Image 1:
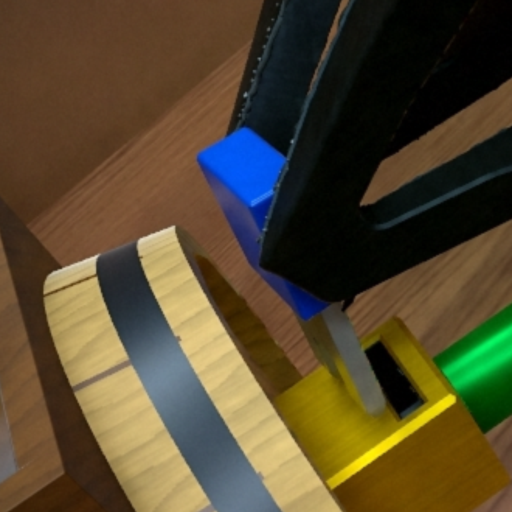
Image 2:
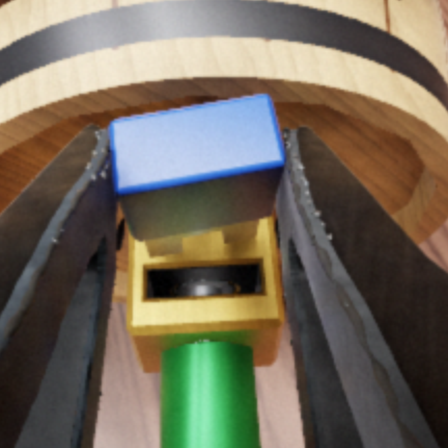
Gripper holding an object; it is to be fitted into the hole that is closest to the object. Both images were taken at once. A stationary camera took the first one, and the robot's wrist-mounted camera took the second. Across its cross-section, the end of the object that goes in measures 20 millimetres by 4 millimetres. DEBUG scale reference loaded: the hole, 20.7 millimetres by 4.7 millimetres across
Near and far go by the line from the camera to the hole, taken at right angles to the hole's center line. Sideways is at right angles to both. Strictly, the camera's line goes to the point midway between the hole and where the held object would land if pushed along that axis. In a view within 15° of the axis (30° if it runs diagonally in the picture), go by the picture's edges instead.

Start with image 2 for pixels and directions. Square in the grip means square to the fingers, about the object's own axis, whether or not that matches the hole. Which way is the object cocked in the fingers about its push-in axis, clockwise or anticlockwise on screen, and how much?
anticlockwise, 10°

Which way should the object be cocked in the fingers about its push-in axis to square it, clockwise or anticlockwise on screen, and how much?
clockwise, 10°

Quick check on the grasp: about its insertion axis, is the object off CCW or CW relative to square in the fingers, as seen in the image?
CCW

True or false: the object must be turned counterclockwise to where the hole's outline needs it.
False

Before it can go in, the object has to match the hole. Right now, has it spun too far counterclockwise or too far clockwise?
counterclockwise

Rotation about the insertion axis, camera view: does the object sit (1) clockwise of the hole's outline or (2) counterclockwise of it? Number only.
2

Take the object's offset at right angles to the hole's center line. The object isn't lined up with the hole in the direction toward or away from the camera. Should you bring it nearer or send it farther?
Nearer

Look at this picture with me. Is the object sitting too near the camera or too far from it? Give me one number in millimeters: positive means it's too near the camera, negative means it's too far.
-6.2 mm

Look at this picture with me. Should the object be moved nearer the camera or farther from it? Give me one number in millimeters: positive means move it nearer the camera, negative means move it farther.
+6.2 mm

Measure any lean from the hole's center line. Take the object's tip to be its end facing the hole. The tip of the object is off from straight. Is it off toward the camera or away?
away

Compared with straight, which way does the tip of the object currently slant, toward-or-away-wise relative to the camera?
Away from the camera

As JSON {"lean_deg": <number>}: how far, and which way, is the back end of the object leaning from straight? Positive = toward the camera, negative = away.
{"lean_deg": 8}
